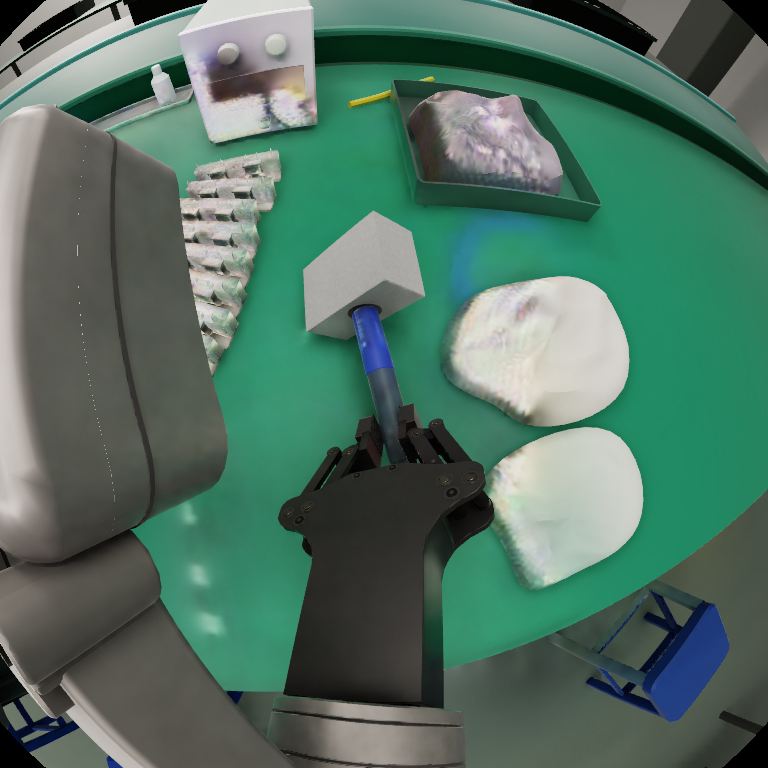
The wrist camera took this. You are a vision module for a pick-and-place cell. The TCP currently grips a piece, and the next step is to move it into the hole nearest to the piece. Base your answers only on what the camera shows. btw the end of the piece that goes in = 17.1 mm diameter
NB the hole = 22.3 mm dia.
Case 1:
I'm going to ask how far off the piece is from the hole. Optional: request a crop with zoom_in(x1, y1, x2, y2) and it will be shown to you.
zoom_in(300, 250, 440, 390)
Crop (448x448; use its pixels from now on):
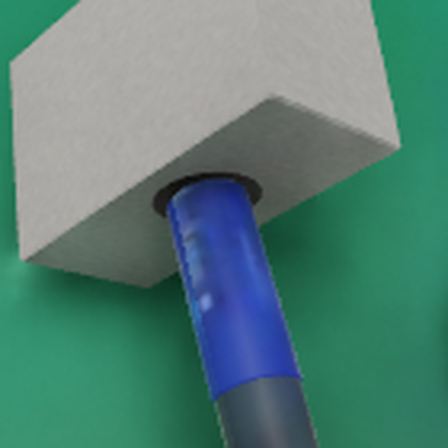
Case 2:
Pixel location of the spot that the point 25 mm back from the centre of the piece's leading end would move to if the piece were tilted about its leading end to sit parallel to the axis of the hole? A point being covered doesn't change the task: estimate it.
(220, 313)
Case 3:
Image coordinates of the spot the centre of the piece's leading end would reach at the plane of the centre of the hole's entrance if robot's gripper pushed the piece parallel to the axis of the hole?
(205, 192)
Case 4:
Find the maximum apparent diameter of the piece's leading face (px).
82
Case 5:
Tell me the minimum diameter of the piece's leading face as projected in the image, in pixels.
38
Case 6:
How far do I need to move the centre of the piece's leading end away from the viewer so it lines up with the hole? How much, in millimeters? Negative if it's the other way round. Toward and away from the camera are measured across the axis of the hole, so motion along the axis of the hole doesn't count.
3
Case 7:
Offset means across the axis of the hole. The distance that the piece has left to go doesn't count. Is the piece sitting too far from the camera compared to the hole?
No
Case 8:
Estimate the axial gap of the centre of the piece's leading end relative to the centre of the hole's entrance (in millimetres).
1
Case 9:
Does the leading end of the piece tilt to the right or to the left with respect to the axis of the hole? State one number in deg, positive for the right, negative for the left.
-7
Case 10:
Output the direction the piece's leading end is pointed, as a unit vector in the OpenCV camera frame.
[-0.25, -0.93, 0.27]
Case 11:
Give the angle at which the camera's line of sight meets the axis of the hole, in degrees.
63
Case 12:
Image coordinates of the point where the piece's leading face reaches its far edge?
(208, 216)
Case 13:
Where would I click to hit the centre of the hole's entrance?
(207, 198)
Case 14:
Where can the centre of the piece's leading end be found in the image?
(205, 197)
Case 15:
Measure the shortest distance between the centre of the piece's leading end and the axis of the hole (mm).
3
